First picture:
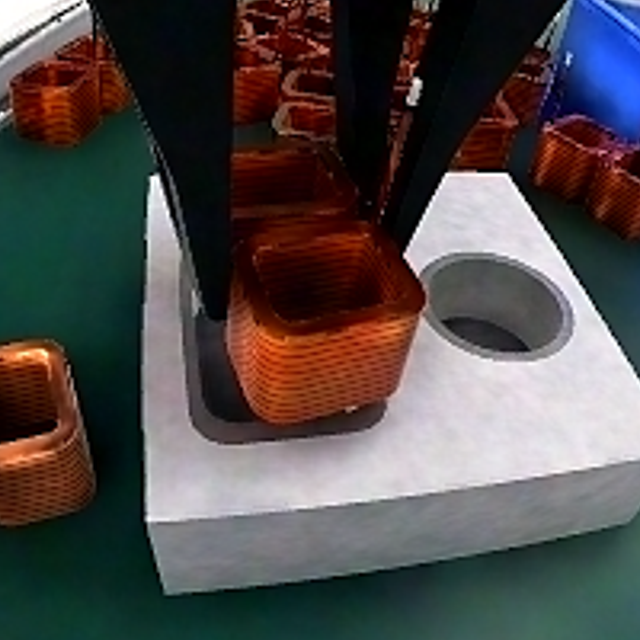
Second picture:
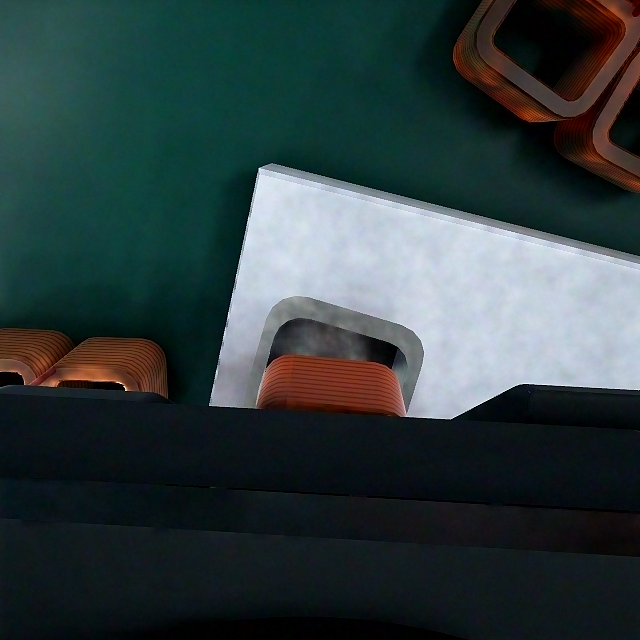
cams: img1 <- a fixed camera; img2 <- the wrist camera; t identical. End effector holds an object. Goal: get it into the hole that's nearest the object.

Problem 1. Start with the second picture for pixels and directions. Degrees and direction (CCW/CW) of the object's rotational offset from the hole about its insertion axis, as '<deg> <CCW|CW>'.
11 CCW
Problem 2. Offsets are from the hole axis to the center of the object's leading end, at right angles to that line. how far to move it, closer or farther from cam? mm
closer, 4.0 mm
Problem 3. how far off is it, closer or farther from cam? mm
farther, 4.0 mm
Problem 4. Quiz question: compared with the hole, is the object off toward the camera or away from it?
Away from it
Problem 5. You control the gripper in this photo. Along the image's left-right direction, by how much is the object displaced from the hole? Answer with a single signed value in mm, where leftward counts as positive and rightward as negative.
-2.3 mm
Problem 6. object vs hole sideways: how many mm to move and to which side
2.3 mm, left
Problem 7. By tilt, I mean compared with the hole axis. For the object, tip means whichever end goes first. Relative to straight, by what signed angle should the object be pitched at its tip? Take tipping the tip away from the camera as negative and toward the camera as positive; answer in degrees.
-4°
